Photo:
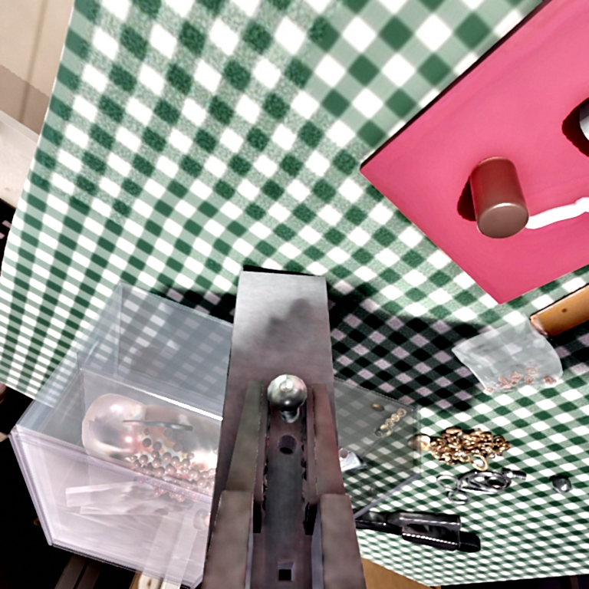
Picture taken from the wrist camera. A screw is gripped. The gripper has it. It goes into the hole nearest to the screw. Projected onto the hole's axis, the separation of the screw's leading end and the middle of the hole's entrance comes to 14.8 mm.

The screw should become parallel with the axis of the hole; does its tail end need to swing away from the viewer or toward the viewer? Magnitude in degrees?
1° toward
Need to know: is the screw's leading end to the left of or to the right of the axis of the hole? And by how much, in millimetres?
1 mm left
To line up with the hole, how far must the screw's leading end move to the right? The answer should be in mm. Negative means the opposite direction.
1
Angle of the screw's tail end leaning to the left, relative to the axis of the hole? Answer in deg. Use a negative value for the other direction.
10
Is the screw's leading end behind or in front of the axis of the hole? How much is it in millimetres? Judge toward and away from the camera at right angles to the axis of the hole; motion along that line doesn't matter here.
3 mm behind
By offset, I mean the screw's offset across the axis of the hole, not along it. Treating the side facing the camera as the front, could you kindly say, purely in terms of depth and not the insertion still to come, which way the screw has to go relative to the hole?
Toward the front
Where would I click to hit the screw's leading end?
(290, 414)
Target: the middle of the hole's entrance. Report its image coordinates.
(287, 444)
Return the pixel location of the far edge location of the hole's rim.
(288, 435)
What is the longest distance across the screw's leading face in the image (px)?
19
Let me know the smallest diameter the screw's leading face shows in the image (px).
16
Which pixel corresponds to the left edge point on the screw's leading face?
(280, 413)
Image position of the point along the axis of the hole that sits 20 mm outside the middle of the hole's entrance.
(293, 415)
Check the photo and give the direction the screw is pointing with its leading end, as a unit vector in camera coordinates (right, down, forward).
[0.07, 0.72, 0.69]
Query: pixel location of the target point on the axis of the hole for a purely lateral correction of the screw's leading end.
(291, 423)
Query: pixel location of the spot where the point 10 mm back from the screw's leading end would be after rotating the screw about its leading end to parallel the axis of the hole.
(293, 397)
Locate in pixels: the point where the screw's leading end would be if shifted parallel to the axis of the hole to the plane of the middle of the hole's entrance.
(286, 435)
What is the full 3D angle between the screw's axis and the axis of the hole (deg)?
10
